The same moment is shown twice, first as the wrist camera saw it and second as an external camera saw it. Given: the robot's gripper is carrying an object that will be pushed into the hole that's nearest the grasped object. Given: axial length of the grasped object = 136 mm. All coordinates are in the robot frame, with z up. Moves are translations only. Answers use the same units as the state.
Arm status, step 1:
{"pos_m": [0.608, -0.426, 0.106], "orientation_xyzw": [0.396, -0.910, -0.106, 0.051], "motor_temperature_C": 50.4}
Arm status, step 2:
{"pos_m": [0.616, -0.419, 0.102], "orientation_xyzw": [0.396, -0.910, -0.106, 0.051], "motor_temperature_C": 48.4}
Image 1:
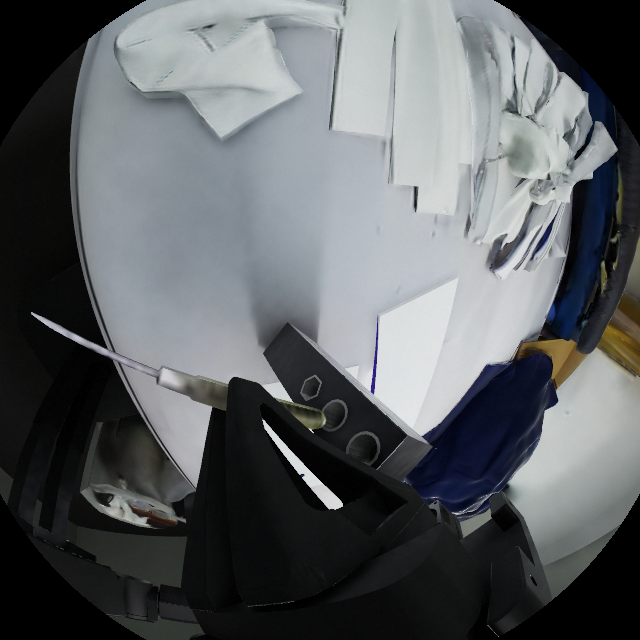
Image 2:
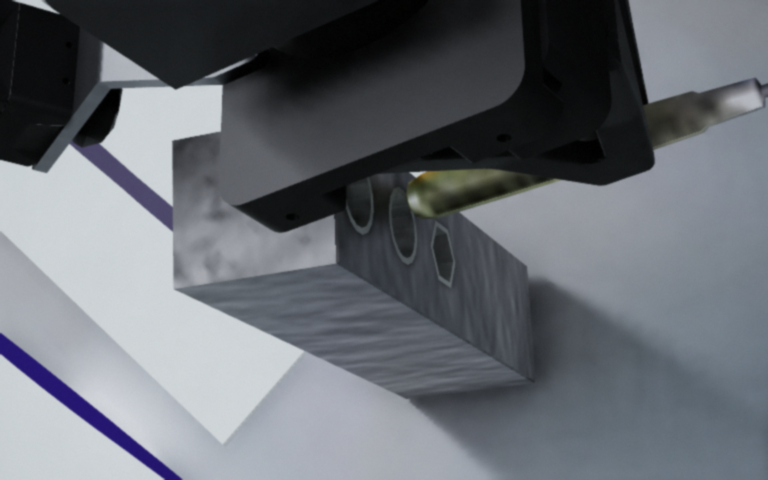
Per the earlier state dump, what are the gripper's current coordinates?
[0.616, -0.419, 0.102]
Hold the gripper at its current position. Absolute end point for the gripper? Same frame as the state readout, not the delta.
[0.616, -0.419, 0.102]
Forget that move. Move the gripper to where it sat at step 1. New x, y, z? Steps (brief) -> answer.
Now at [0.616, -0.419, 0.102]
Move by [-0.008, -0.007, 0.004]
x: 0.616 - 0.008 = 0.608
y: -0.419 - 0.007 = -0.426
z: 0.102 + 0.004 = 0.106
=> [0.608, -0.426, 0.106]
